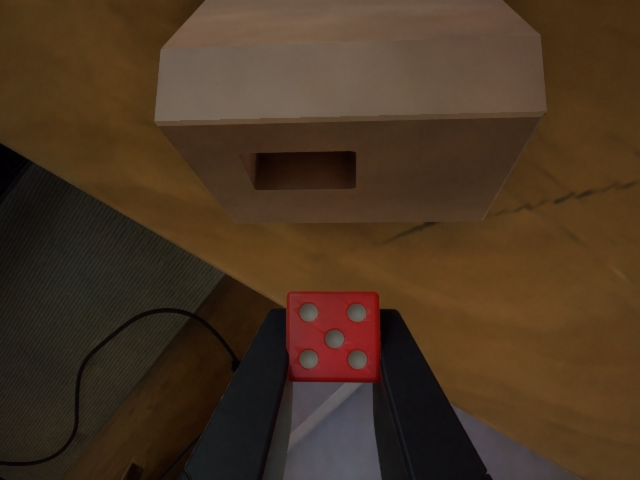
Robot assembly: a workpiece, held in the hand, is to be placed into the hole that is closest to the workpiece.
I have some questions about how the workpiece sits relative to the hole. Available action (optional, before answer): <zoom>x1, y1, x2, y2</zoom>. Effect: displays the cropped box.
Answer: <zoom>110, 80, 460, 430</zoom>
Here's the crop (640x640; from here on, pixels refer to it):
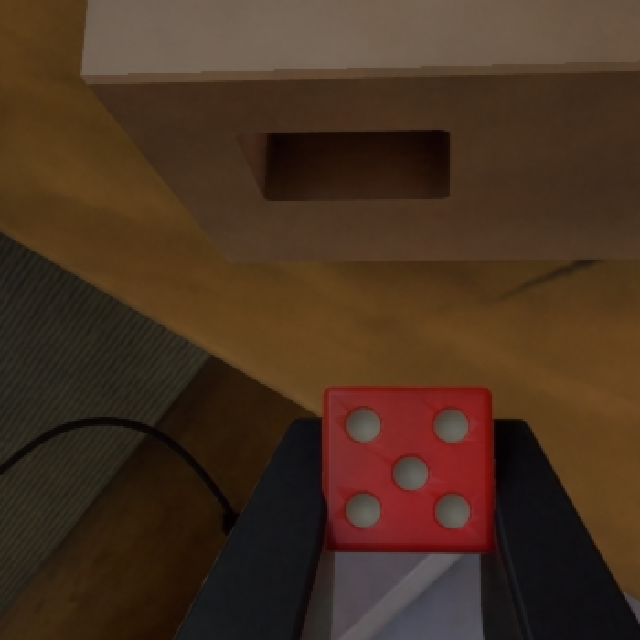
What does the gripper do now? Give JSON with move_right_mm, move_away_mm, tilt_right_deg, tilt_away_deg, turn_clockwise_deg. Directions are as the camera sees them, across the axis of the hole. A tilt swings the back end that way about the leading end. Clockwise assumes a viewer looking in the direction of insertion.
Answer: {"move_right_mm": -5.9, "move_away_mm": -9.7, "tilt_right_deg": 0, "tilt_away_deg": -2, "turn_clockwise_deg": -1}
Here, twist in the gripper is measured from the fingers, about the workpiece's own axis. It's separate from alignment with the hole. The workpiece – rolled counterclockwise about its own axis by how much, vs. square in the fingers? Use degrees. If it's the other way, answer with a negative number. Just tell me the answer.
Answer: +4
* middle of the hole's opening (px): (349, 168)
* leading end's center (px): (408, 395)
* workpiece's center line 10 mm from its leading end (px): (407, 501)
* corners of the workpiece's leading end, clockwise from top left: (317, 385), (491, 385), (489, 405), (335, 404)
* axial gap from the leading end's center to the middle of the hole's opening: 19 mm
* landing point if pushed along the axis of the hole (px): (410, 203)
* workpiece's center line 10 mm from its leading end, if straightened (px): (407, 500)
